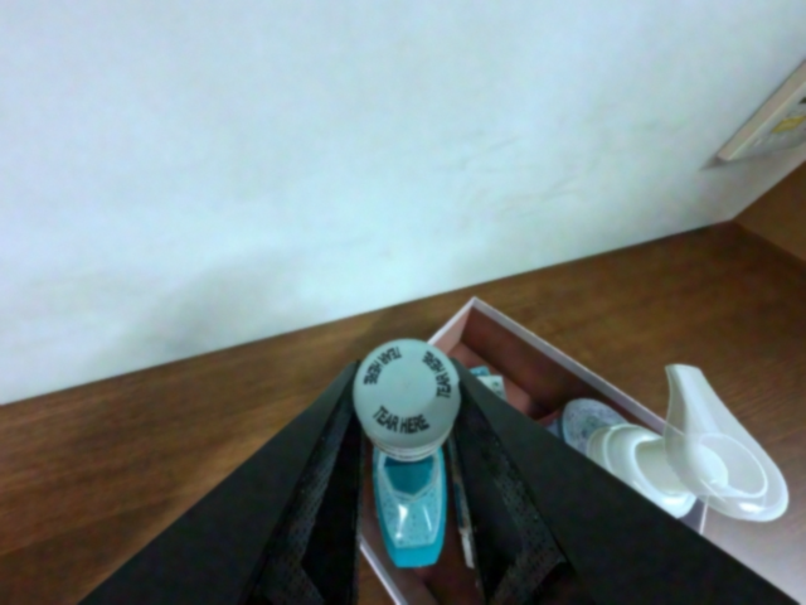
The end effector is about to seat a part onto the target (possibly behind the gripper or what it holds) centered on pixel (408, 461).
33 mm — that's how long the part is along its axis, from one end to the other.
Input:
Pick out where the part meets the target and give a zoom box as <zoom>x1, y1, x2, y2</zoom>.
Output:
<zoom>280, 270, 530, 520</zoom>
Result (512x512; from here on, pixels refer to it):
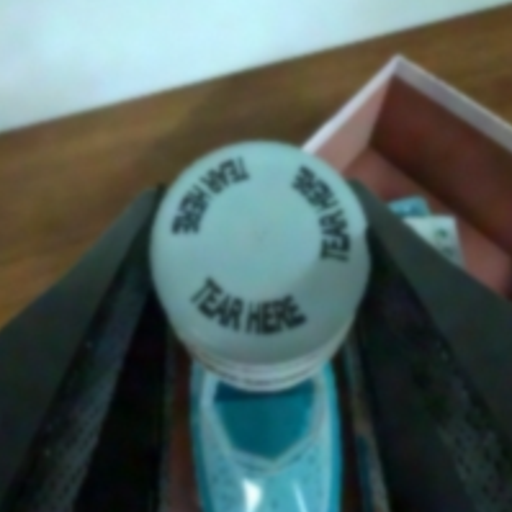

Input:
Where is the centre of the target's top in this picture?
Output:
(264, 392)

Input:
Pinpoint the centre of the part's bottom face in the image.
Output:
(261, 293)

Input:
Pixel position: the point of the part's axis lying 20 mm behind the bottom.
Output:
(260, 261)

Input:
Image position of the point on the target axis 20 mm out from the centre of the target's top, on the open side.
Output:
(264, 385)

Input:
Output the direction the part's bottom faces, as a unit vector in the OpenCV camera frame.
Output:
[0.02, 0.61, 0.80]

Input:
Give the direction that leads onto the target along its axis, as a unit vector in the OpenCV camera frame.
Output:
[0.02, 0.58, 0.81]

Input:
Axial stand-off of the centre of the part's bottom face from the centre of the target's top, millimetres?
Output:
Can't tell exactly when looking along the axis: roughly 15 to 28 mm. A look from the side would help.

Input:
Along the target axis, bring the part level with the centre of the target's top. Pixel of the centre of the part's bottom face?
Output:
(261, 315)

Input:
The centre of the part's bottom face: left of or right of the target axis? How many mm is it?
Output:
0.4 mm left

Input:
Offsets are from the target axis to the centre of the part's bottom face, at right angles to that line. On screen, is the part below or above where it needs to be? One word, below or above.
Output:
above

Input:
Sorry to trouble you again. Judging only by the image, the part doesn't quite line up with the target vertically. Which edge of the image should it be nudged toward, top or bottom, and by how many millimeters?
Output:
Bottom, 14.7 mm

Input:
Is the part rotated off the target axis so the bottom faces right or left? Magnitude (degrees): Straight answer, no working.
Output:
0°

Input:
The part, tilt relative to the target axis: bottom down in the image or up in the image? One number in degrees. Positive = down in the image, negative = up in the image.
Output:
1

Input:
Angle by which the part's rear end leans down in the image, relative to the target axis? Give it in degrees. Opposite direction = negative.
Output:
-1

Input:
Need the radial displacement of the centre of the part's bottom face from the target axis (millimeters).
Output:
14.7
